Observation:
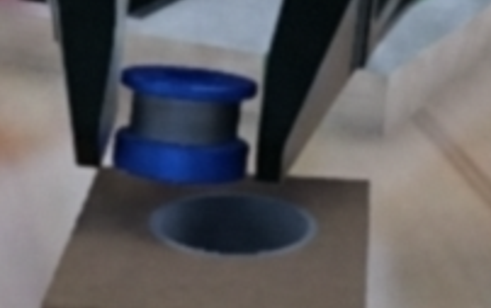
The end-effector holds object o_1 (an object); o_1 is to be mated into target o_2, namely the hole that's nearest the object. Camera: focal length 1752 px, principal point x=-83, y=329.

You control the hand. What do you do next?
Tilt the object's upper end 4.8 deg left and 10.2 deg closer to the camera, pivoting on its leading end. Shift the object 8 mm right and 2 mm closer to the camera. Then push it straight in.
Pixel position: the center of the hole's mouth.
x=232, y=223
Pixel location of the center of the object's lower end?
x=178, y=169
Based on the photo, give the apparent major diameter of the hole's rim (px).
153
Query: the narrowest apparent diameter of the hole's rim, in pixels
59
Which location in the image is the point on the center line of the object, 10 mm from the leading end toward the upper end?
x=186, y=103
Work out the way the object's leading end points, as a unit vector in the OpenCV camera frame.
[-0.08, 0.95, 0.29]
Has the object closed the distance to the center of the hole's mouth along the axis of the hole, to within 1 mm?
no
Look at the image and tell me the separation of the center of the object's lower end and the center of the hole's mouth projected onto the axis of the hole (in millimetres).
7
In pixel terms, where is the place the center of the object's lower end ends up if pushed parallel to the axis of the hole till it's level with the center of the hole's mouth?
x=176, y=215
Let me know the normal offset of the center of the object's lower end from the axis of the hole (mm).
9
